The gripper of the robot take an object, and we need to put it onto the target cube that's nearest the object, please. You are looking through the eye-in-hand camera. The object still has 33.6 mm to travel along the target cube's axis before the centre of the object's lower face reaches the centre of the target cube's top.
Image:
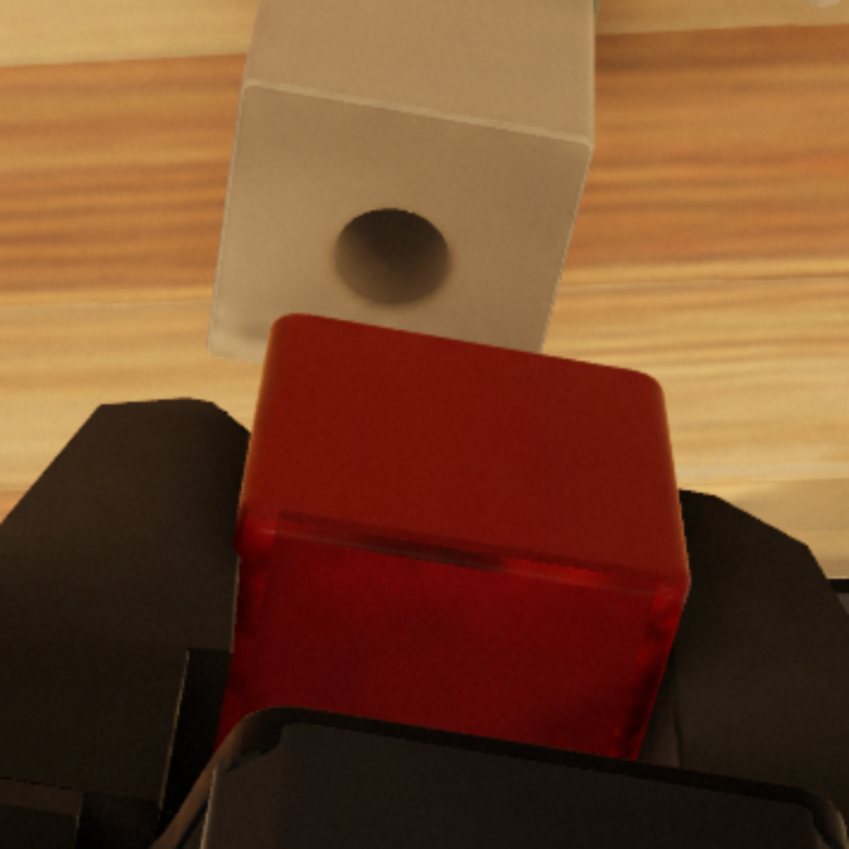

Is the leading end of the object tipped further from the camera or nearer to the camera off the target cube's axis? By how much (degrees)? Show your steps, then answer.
Leading end at [432, 505]
20 mm back along its center line: [428, 657]
If it were straight, that would be at [418, 688]
The difference has a component of 29.7 px nearer to the camera
At about 10.29 px/mm, that's 29.7 / 10.29 = 2.9 mm
Its rear end leans asin(2.9 / 20) = 8° that way, so its leading end points further from the camera
Answer: further, 8°
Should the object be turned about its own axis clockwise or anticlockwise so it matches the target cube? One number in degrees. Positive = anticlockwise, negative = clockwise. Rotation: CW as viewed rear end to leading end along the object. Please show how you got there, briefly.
Across its leading end, its midline runs from [245, 473] to [615, 537]
Matched to the target cube, that would run from [245, 477] to [616, 534]
So it's rolled about 1° clockwise
Answer: 1
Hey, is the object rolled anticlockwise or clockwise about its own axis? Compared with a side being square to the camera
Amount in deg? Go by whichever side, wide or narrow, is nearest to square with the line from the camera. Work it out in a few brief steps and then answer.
Across its leading end, its midline runs from [245, 473] to [615, 537]
Square to the camera, that would run from [243, 501] to [620, 509]
So it's rolled about 10° clockwise
Answer: clockwise, 10°
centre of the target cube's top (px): [392, 255]
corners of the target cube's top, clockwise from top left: [238, 79], [598, 141], [530, 413], [201, 359]
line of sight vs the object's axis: 32°
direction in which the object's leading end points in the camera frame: [0.02, -0.53, 0.85]
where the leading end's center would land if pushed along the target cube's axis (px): [450, 260]
